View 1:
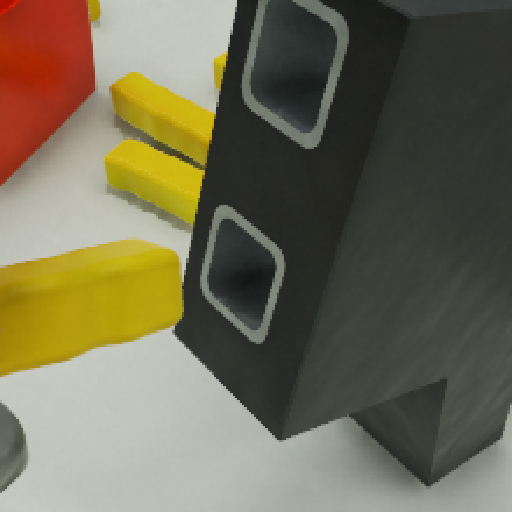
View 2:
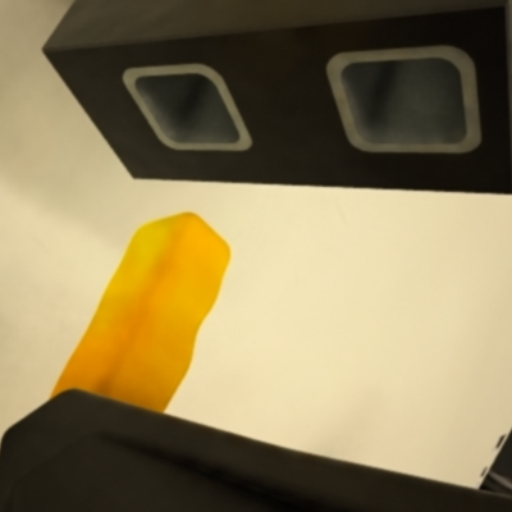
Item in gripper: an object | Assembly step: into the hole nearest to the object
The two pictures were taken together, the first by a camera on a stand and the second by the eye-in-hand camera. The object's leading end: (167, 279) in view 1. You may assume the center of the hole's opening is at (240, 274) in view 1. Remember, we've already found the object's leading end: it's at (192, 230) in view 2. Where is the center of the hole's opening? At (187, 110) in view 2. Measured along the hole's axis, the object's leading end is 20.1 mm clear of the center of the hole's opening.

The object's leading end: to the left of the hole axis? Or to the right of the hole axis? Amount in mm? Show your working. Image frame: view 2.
Leading end at (192, 230), hole at (187, 110)
Gap along the axis ≈ 20.1 mm
Pushed straight in, it lands at (237, 133)
Its miss has a component of 54.8 px to the right
Scale that way ≈ 6.02 px/mm
Offset = 54.8 / 6.02 = 9.1 mm
=> right, 9.1 mm
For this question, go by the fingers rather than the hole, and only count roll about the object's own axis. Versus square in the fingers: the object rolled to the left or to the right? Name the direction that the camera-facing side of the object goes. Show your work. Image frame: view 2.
Across its leading end, its midline runs from (169, 209) to (214, 249)
Square in the fingers, that would run from (172, 208) to (210, 249)
So it's rolled about 8° to the left
=> left
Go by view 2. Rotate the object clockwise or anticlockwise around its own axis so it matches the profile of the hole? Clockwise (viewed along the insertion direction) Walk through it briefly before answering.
Across its leading end, its midline runs from (169, 209) to (214, 249)
Matched to the hole, that would run from (178, 208) to (205, 249)
So it's rolled about 21° anticlockwise
=> clockwise
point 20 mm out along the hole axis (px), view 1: (141, 300)
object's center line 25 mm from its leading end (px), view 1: (17, 316)
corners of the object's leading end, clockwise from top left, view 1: (145, 235), (185, 248), (189, 323), (150, 307)
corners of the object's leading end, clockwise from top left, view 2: (147, 215), (193, 203), (239, 245), (191, 253)
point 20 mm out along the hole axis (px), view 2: (138, 205)
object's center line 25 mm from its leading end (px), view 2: (123, 374)
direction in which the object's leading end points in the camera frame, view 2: [0.38, -0.83, 0.41]
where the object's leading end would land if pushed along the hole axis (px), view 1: (269, 253)
